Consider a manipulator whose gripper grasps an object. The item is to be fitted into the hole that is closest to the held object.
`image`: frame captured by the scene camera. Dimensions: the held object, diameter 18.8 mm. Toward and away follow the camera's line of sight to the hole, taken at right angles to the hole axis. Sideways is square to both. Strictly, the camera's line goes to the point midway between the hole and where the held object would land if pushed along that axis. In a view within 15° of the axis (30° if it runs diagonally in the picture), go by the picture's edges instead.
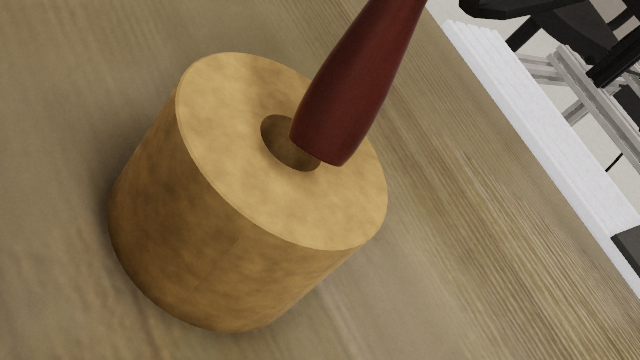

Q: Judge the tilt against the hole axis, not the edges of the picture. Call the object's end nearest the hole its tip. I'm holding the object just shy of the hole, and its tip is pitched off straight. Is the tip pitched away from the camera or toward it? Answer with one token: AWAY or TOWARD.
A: TOWARD
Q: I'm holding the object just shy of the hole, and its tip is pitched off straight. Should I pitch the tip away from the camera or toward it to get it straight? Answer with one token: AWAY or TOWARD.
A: AWAY
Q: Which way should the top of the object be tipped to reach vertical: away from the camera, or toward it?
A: toward
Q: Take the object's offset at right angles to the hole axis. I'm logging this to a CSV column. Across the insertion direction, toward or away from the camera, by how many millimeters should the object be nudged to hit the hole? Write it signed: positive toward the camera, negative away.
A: -10.3
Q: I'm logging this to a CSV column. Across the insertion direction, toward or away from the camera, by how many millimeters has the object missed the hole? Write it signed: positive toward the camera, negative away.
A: 10.3
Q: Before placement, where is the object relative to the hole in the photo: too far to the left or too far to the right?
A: It's too far to the right.
